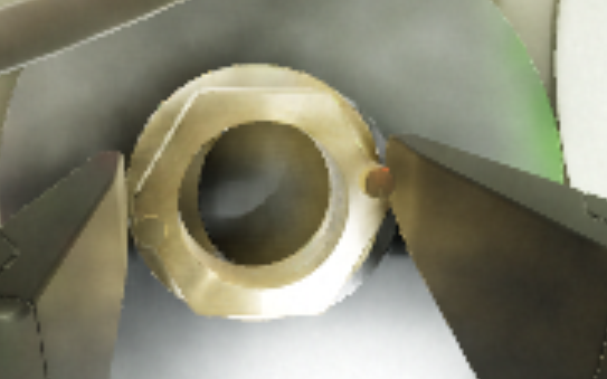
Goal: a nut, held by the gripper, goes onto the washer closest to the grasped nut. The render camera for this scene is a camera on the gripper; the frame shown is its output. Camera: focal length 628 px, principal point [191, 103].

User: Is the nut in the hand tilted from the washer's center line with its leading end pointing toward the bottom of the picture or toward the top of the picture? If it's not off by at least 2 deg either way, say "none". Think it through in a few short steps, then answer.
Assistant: Leading end at [253, 190]
10 mm back along its center line: [262, 204]
If it were straight, that would be at [261, 193]
The difference has a component of 10.7 px toward the bottom of the picture
At about 6.06 px/mm, that's 10.7 / 6.06 = 1.8 mm
Its rear end leans asin(1.8 / 10) = 10° that way, so its leading end points toward the top of the picture
Answer: Up

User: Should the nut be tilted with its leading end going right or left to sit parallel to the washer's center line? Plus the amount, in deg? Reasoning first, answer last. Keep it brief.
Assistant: Leading end at [253, 190]
10 mm back along its center line: [262, 204]
If it were straight, that would be at [261, 193]
The difference has a component of 0.1 px right
At about 5.96 px/mm, that's 0.1 / 5.96 = 0.0 mm
Its rear end leans asin(0.0 / 10) = 0° that way
Answer: 0 deg

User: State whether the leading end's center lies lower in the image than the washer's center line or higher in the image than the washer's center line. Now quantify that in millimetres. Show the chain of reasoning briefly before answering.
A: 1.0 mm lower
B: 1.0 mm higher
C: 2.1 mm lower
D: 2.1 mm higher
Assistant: Leading end at [253, 190], washer at [284, 194]
Gap along the axis ≈ 4.9 mm
Pushed straight on, it lands at [249, 189]
Its miss has a component of 5.4 px toward the top of the picture
Scale that way ≈ 5.3 px/mm
Offset = 5.4 / 5.3 = 1.0 mm
Answer: B
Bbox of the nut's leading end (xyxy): [127, 64, 376, 311]
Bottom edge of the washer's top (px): [285, 316]
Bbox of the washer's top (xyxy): [165, 77, 400, 315]
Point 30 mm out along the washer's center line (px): [324, 206]
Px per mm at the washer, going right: 5.2
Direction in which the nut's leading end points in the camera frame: [-0.05, -0.09, 0.99]
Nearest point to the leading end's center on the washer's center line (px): [289, 196]
